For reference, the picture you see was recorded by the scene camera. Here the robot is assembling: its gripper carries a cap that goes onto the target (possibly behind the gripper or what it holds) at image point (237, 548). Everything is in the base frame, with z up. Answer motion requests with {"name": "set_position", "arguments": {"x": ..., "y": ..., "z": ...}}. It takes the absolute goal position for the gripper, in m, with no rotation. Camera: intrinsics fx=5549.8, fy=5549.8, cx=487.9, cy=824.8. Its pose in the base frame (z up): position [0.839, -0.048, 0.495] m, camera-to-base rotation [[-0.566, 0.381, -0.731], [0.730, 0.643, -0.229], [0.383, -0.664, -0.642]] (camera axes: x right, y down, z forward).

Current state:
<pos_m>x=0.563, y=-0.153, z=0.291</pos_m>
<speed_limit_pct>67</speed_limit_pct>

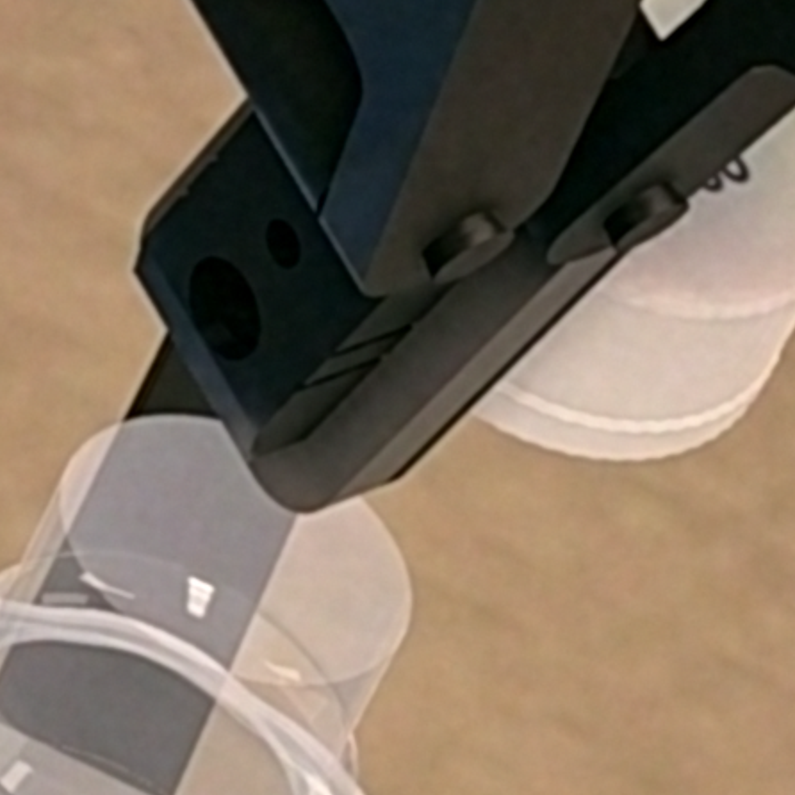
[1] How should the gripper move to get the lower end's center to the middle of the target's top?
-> {"name": "set_position", "arguments": {"x": 0.571, "y": -0.160, "z": 0.263}}
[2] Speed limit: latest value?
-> 67%
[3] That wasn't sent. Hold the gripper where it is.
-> {"name": "set_position", "arguments": {"x": 0.563, "y": -0.153, "z": 0.291}}
